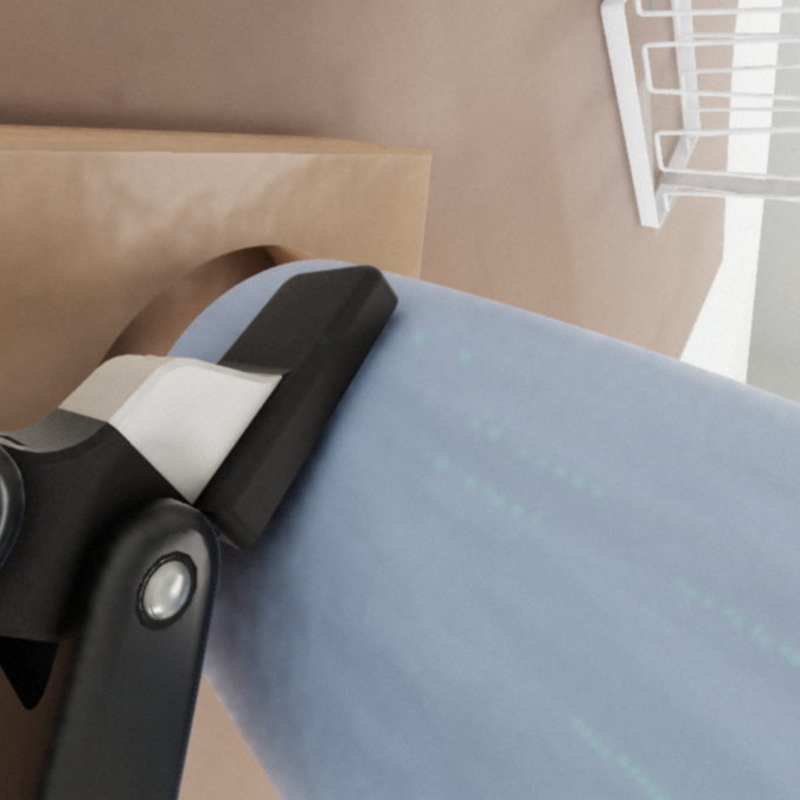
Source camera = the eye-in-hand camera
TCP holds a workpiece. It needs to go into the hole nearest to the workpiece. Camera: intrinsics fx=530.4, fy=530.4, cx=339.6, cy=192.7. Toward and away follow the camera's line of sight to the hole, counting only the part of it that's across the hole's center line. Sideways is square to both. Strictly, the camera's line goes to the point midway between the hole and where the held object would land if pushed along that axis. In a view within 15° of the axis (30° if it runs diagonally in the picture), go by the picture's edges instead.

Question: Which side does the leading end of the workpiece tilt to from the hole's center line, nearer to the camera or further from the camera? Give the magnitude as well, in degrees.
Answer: Further, 15°
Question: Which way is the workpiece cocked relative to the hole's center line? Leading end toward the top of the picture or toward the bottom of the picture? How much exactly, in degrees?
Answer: Down, 1°
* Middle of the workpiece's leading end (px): (309, 434)
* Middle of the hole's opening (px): (246, 409)
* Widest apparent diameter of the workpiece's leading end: 388 px
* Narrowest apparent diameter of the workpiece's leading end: 290 px
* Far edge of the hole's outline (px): (325, 468)
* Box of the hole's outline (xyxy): [64, 246, 362, 583]
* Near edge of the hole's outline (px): (129, 322)
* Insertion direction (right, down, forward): [-0.69, -0.16, 0.71]
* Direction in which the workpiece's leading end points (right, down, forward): [-0.55, 0.03, 0.83]
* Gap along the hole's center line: 21.0 mm
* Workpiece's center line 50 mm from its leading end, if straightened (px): (514, 586)
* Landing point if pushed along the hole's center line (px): (256, 394)
